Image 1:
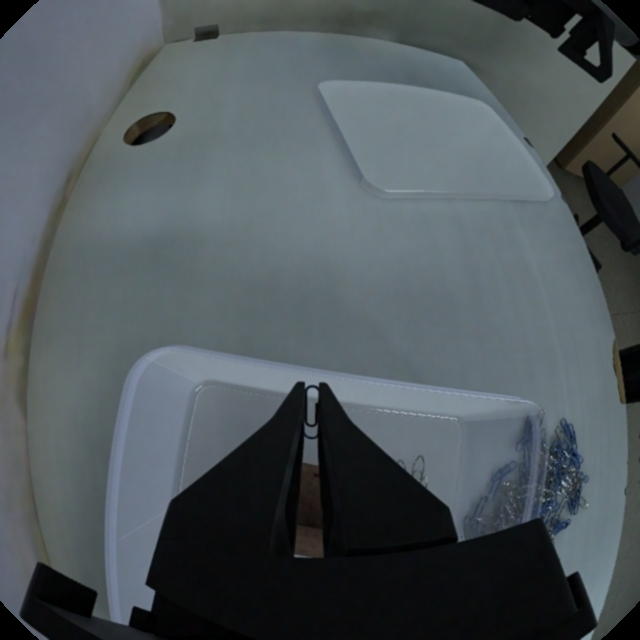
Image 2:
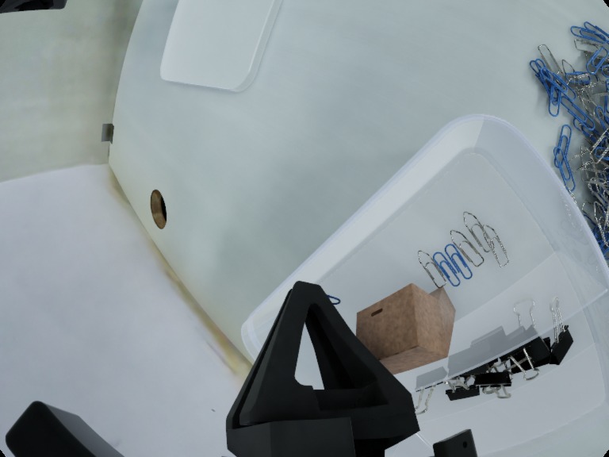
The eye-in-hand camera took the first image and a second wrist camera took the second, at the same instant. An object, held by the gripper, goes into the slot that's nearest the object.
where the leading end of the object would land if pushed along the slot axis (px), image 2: [365, 315]
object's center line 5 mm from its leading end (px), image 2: [332, 300]
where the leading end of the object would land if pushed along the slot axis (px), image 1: [303, 469]
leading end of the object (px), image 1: [310, 438]
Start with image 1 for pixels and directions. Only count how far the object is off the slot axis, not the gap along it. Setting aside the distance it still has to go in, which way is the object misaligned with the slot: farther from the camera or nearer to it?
Farther
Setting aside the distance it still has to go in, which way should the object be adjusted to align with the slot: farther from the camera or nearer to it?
Nearer
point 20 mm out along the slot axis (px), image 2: [351, 299]
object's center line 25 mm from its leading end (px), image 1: [311, 391]
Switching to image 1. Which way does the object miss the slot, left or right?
left
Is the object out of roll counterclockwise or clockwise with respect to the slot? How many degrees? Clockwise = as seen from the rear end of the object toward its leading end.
clockwise, 3 degrees
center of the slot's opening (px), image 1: [323, 476]
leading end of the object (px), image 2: [339, 303]
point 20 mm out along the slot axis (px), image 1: [332, 446]
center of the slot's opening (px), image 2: [376, 312]
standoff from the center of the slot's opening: 20 mm
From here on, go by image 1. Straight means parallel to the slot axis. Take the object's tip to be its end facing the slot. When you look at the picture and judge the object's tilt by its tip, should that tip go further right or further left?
The tip should go further left.
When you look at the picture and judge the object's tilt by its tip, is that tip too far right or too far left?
The tip is too far right.
